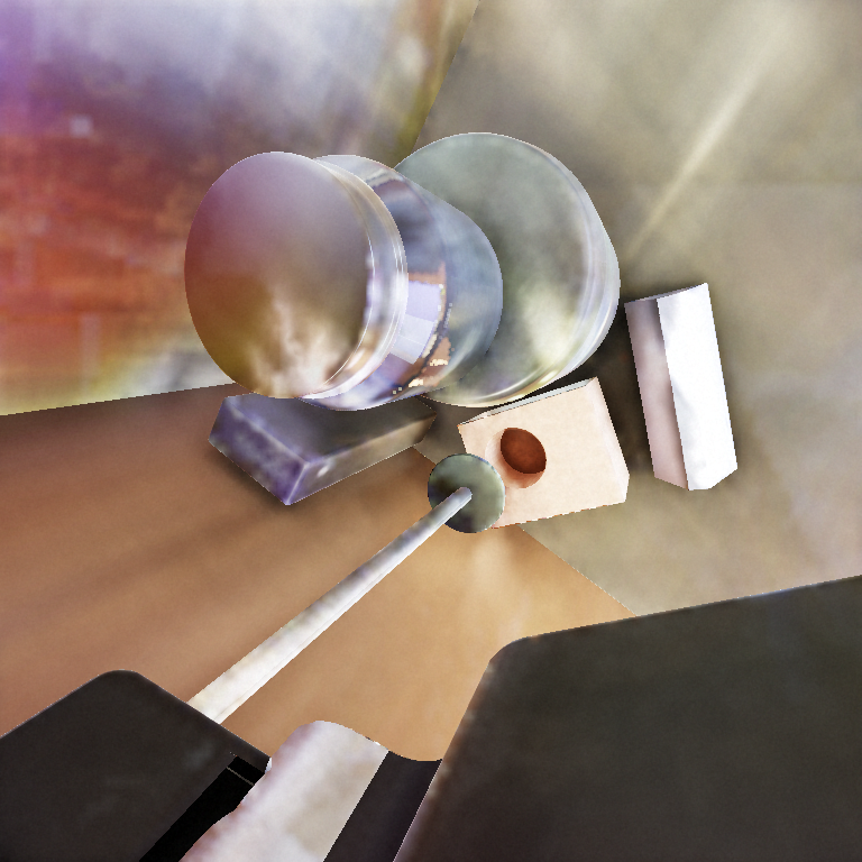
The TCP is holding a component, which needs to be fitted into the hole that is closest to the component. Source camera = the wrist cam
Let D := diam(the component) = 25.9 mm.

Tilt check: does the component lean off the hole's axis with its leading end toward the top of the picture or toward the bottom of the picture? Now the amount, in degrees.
0°
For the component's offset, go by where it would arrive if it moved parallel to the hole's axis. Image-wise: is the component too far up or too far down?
Too far up
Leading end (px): [466, 492]
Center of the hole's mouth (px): [514, 458]
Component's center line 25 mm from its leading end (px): [436, 517]
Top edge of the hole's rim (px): [515, 427]
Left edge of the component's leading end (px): [429, 487]
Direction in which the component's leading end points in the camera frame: [0.40, -0.17, 0.90]
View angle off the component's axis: 26°
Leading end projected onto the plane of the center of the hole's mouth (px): [523, 443]
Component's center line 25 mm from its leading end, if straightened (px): [436, 518]
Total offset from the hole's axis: 9 mm
